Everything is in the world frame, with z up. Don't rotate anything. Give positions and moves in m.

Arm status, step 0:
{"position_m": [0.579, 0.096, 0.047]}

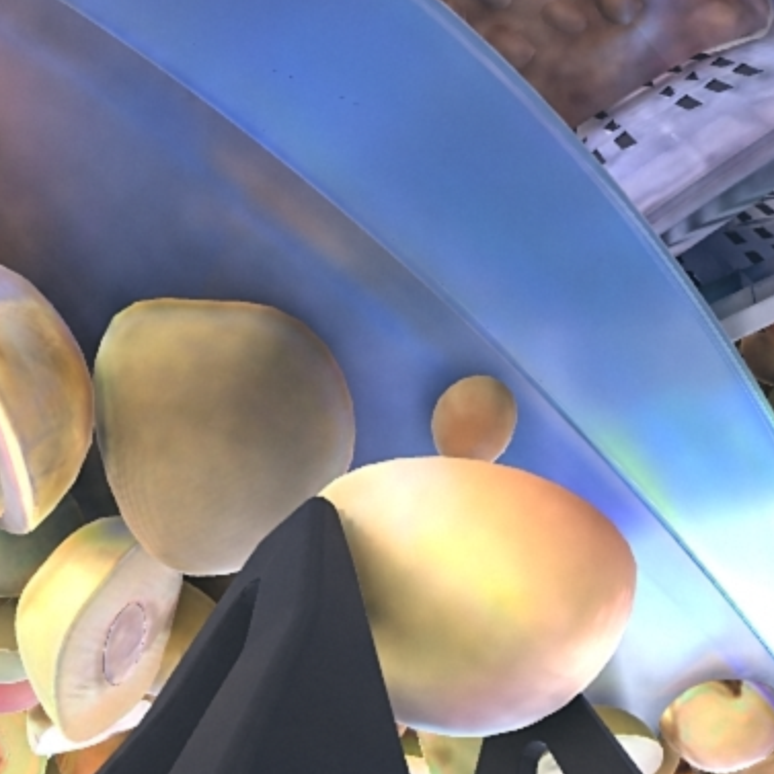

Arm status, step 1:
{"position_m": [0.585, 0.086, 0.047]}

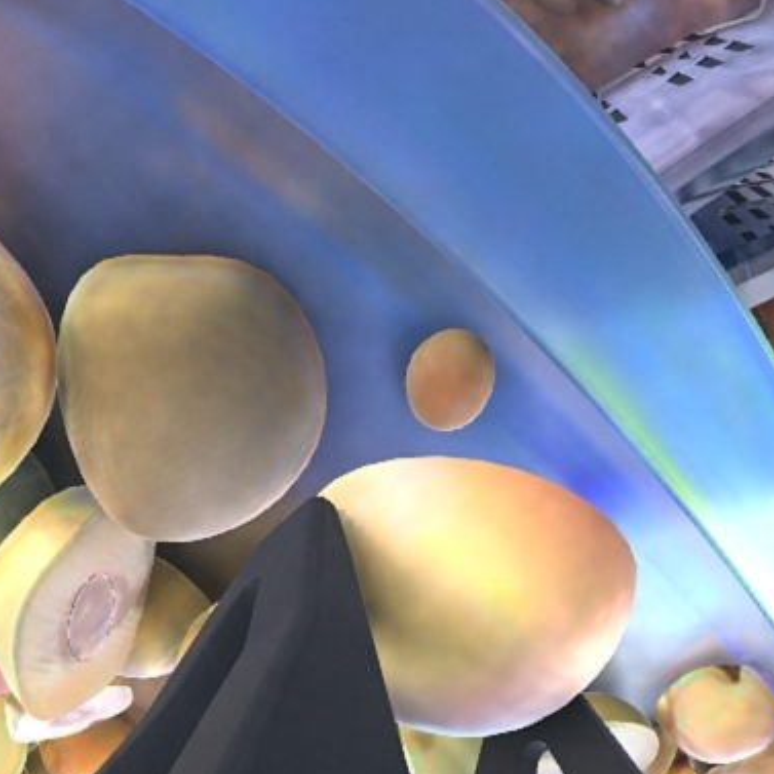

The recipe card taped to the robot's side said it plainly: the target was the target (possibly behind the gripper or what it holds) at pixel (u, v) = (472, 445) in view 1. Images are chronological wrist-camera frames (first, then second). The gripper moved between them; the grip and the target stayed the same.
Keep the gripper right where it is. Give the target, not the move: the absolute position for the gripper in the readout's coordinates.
[0.585, 0.086, 0.047]
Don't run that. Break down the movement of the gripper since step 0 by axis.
[0.006, -0.010, 0.000]
